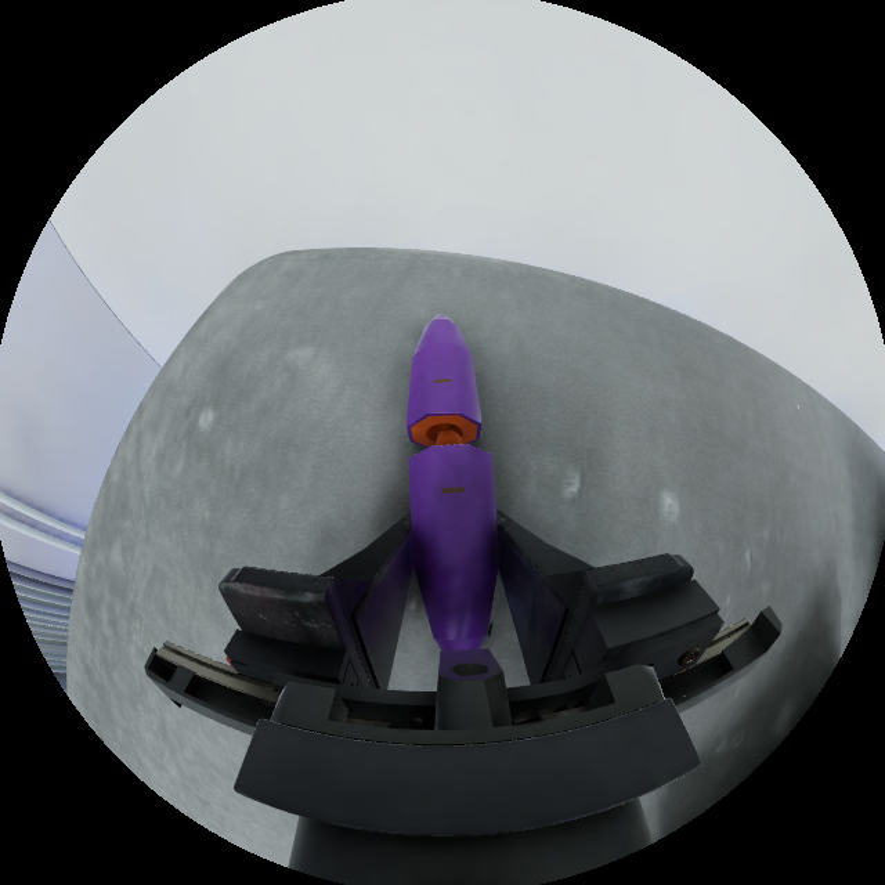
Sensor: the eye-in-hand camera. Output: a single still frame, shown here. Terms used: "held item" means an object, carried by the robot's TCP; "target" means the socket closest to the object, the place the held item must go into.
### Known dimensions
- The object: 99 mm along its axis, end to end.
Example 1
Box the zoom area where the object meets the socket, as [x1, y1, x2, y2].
[370, 370, 510, 510]
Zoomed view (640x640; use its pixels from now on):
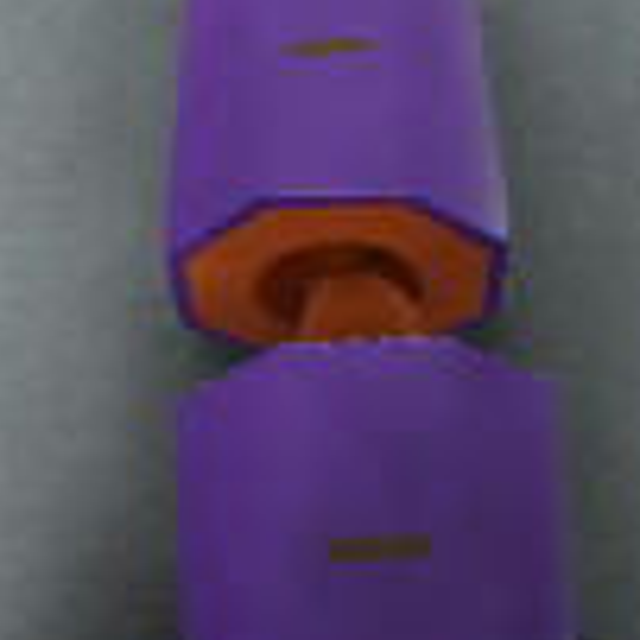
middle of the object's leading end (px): x=356, y=283
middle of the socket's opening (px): x=338, y=286
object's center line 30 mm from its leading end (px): x=374, y=576
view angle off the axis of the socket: 61°
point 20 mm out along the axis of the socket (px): x=343, y=470
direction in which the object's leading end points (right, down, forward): [-0.04, -0.88, 0.47]
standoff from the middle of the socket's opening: 2.2 mm
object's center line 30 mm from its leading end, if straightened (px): x=367, y=577
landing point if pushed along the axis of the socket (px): x=356, y=263

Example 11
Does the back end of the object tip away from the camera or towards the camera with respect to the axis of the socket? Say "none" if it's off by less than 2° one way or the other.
none

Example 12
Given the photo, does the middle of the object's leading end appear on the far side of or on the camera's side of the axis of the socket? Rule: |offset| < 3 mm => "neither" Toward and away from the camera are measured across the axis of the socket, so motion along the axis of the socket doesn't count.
camera's side

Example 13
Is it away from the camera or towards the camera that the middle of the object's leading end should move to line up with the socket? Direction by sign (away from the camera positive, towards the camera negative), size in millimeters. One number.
4.5

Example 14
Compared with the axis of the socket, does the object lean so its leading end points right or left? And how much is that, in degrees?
left, 1°
